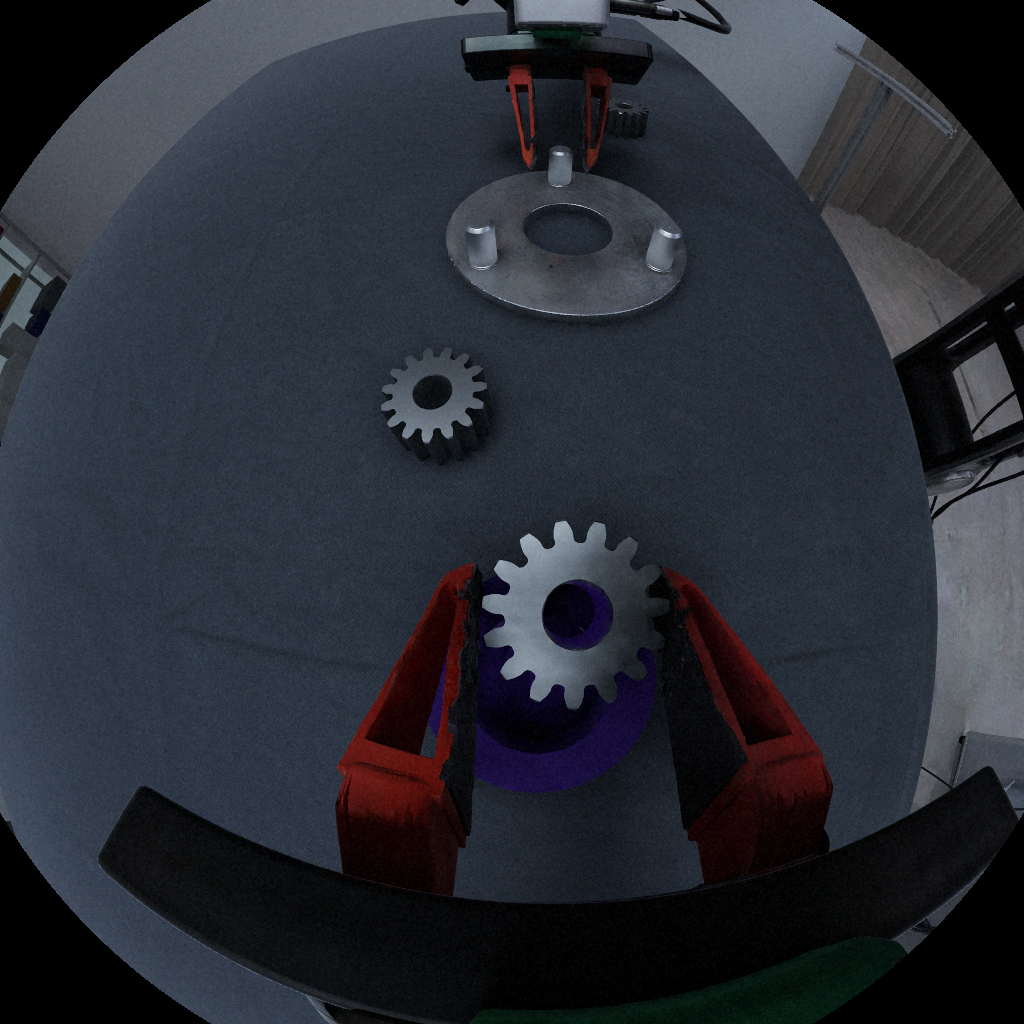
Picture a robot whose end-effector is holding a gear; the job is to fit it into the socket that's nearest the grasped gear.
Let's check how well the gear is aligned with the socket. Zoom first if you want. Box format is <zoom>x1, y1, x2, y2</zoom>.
<zoom>320, 320, 840, 840</zoom>
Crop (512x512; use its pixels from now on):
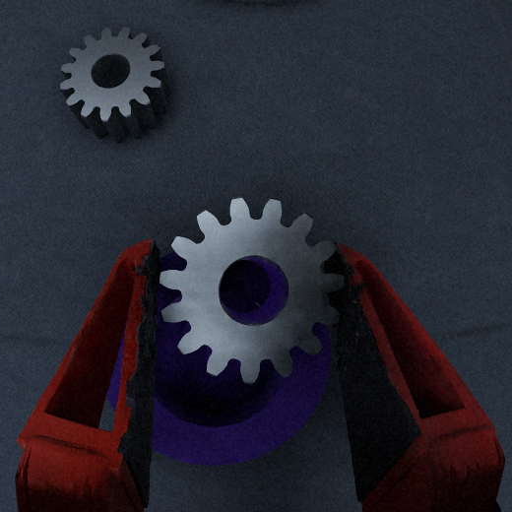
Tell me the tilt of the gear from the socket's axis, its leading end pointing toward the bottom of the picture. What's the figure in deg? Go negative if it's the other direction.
-1
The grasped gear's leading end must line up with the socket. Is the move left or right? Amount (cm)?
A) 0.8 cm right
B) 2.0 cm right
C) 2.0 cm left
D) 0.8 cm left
D
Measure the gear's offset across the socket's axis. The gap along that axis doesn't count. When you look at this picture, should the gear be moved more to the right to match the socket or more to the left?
left
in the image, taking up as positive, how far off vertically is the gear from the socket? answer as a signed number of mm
+23 mm
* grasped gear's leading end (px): [243, 286]
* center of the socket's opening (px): [215, 361]
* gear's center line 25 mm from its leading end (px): [253, 290]
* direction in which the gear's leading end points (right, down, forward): [0.05, 0.20, 0.98]
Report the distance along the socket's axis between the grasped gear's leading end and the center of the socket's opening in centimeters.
Unclear from nearly end-on: roughly 0.2 to 1.5 cm. A look from the side would help.
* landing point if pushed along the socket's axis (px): [241, 285]
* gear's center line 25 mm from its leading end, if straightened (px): [254, 289]
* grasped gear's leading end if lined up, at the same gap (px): [216, 366]
